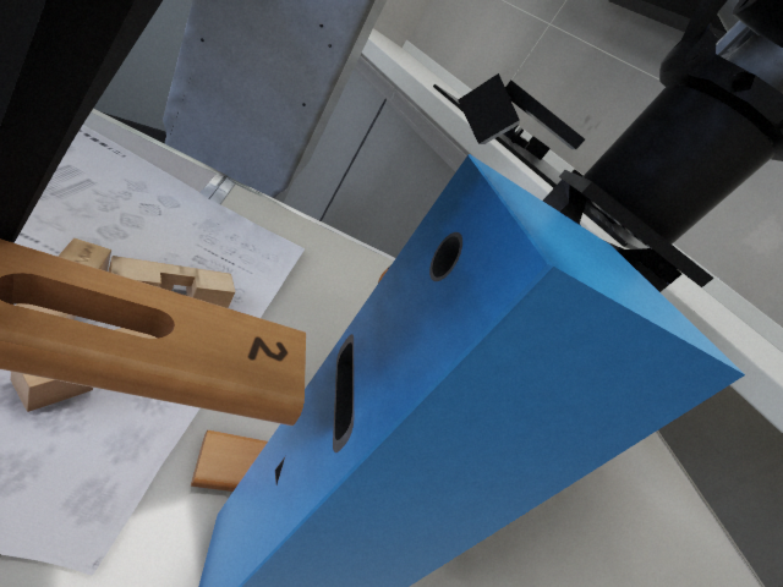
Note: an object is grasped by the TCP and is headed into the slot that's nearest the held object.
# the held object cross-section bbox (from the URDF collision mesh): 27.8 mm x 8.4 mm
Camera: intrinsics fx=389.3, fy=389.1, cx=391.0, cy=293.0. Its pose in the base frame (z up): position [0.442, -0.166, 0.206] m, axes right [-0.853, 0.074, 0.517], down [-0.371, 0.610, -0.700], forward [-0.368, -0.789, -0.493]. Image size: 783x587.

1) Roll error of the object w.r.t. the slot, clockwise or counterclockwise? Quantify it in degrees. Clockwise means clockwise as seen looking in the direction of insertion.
2.2° counterclockwise
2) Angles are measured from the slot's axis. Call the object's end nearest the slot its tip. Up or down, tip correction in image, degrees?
Down 2.9°
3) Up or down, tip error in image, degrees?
Up 2.9°
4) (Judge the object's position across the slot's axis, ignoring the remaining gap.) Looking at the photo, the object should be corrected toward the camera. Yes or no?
Yes
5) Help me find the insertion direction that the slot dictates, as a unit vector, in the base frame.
[-1.00, 0.00, 0.00]
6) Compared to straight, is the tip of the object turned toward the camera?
No
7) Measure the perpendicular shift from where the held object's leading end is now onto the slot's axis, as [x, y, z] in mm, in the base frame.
[0.0, 1.2, 2.1]
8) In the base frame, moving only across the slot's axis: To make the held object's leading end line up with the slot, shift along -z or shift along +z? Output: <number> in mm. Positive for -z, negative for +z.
-2.1
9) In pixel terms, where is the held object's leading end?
(298, 374)
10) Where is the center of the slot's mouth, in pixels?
(344, 387)
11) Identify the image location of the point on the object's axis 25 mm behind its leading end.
(195, 348)
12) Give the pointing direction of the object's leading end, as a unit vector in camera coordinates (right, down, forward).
[0.85, 0.33, 0.42]
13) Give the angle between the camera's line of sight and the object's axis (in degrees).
74.2
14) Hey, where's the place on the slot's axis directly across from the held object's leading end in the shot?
(301, 373)
